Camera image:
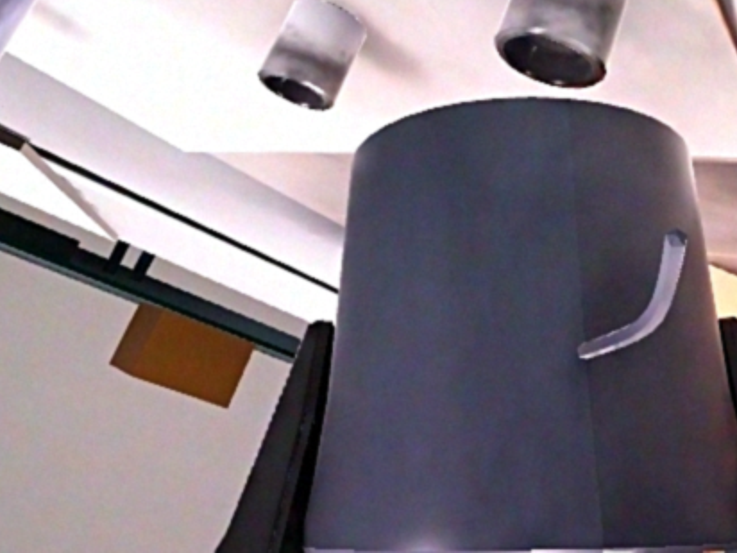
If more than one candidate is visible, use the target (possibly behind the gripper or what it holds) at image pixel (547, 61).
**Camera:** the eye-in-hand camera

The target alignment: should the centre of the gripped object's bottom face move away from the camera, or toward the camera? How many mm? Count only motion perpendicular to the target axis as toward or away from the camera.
toward, 11 mm
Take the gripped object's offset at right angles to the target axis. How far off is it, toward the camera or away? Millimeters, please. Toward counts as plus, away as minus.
-11 mm
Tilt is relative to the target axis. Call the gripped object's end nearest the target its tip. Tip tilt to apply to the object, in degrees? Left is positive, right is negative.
-19°
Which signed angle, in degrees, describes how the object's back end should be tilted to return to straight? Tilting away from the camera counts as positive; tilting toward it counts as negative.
+5°
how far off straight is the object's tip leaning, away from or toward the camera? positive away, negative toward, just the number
+5°
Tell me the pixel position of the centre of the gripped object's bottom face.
(520, 169)
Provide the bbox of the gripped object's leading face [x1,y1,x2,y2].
[351, 96, 689, 220]
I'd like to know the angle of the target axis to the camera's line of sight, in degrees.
65 degrees
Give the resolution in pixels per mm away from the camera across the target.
2.8
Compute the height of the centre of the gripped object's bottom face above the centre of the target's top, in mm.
14 mm
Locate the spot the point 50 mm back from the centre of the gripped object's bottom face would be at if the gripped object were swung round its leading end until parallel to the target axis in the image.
(403, 520)
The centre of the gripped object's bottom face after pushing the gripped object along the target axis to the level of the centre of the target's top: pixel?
(546, 91)
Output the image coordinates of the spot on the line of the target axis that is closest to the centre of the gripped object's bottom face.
(520, 144)
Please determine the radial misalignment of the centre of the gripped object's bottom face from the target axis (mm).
11 mm
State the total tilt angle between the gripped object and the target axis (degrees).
20 degrees
